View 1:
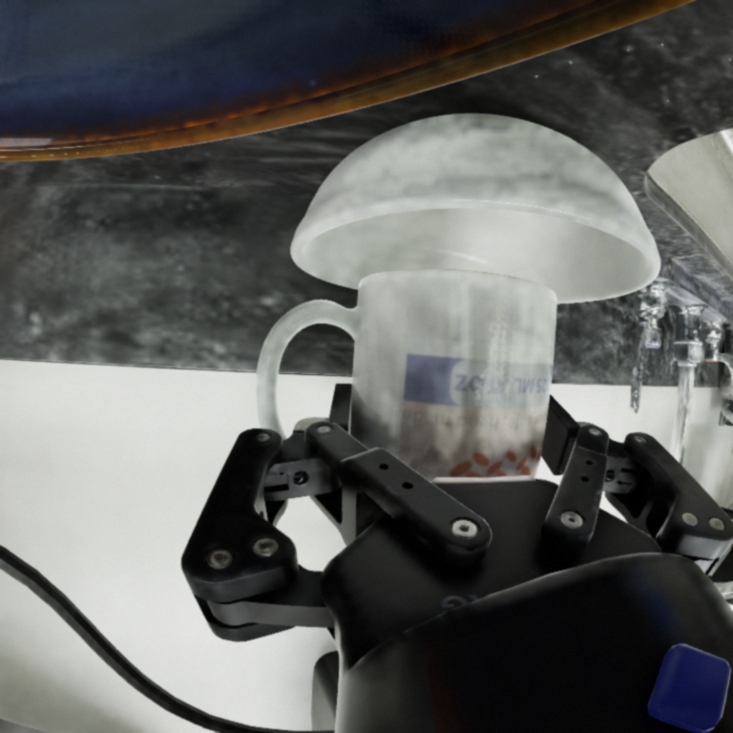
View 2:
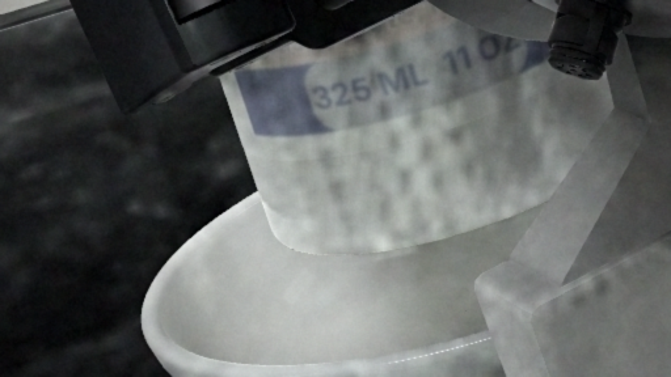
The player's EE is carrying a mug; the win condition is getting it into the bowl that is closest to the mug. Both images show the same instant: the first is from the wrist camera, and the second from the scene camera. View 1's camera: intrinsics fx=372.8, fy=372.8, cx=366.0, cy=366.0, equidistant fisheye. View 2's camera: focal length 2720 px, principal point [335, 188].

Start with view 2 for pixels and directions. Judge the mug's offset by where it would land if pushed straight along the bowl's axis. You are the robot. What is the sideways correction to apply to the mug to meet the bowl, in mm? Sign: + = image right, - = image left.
-1.7 mm

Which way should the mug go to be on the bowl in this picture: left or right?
left

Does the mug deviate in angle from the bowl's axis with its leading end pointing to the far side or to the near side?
near side

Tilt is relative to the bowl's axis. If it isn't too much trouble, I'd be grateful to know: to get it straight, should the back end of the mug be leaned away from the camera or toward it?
Toward

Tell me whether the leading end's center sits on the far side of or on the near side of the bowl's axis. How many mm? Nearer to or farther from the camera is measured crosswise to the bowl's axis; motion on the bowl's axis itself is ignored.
10.3 mm to the far side
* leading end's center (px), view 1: [458, 288]
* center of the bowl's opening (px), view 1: [475, 276]
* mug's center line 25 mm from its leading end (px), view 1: [454, 349]
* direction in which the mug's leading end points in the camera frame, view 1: [0.07, -1.00, -0.07]
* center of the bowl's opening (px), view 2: [457, 211]
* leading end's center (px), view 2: [455, 177]
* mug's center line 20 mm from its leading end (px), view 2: [427, 91]
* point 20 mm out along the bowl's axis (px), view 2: [430, 125]
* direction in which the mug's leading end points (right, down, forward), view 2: [0.30, 0.91, 0.28]
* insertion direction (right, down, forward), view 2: [0.30, 0.90, 0.32]
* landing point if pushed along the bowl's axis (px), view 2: [460, 194]
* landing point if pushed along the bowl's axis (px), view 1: [458, 279]

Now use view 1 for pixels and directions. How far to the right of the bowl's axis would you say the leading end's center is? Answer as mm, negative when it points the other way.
-7.0
